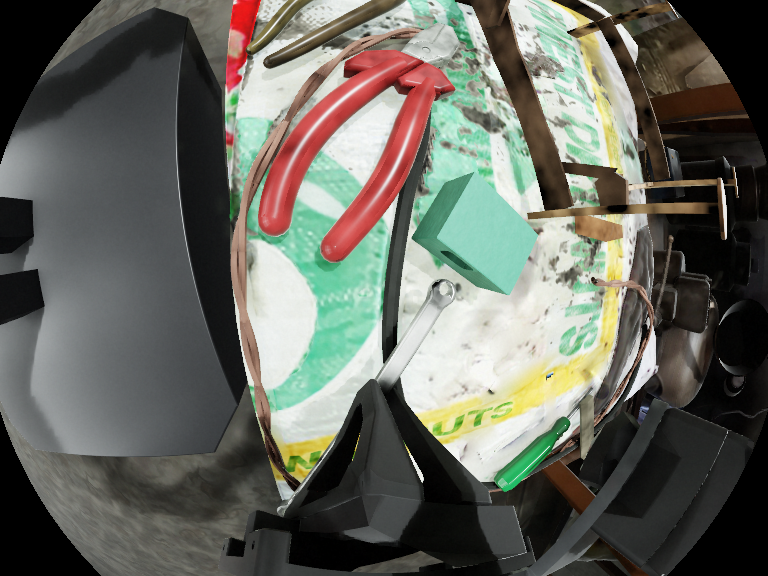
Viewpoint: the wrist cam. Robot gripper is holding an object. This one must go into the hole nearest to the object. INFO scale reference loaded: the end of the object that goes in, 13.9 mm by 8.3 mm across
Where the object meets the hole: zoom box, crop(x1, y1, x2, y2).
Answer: crop(370, 200, 520, 350)
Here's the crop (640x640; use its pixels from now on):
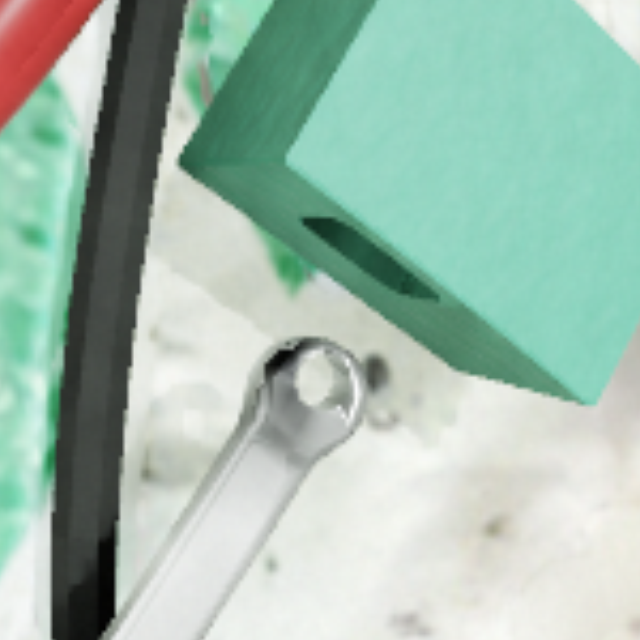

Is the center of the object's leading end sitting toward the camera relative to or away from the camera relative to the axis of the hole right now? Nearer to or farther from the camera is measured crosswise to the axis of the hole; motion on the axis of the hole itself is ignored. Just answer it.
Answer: Toward

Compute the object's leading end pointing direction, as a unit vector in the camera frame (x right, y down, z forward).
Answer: [0.53, -0.85, -0.02]

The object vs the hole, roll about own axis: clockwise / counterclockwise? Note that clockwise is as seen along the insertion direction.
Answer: Counterclockwise

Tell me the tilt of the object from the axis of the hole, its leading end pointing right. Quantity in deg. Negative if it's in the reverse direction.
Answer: 1

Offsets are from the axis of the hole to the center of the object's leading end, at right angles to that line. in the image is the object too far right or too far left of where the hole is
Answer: too far right

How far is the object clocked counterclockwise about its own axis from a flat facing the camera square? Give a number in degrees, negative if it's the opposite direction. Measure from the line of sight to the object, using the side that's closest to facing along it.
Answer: -15

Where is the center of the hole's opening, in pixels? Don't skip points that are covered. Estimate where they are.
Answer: (369, 258)

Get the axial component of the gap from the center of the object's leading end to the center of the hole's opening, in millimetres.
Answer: 12.9 mm

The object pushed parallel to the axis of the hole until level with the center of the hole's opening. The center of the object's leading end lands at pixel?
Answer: (388, 253)

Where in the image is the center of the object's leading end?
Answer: (336, 344)

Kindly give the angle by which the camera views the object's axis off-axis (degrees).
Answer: 83 degrees

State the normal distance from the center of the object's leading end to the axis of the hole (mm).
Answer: 7.5 mm
